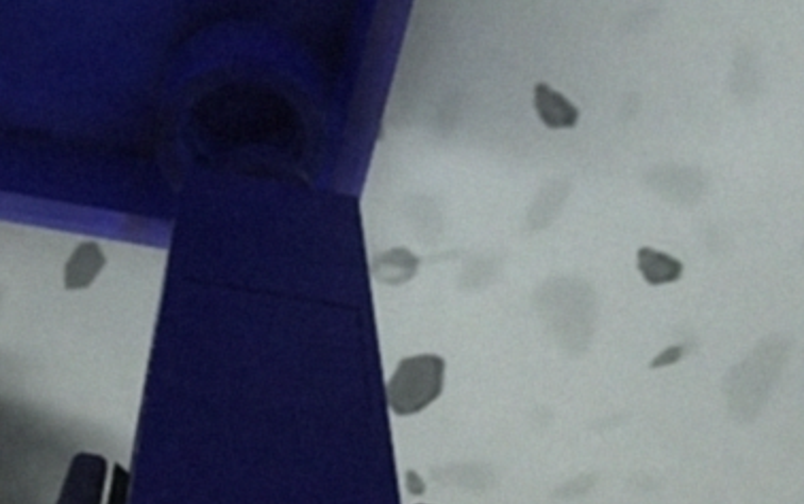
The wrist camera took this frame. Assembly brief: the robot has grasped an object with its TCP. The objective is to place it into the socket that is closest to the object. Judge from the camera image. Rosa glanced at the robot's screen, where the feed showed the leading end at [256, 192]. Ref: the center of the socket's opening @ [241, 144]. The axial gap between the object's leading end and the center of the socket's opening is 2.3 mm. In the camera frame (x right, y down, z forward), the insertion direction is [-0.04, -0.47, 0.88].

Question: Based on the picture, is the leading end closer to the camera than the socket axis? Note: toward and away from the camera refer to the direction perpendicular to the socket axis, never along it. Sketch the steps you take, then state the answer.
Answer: Leading end at [256, 192], socket at [241, 144]
Gap along the axis ≈ 2.3 mm
Pushed straight in, it lands at [256, 187]
Its miss has a component of 41.5 px farther from the camera
Scale that way ≈ 4.74 px/mm
Offset = 41.5 / 4.74 = 8.8 mm
Answer: No
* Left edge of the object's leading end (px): [202, 190]
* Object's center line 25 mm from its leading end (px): [254, 255]
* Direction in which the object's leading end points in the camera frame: [-0.04, -0.46, 0.89]
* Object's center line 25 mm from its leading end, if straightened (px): [255, 257]
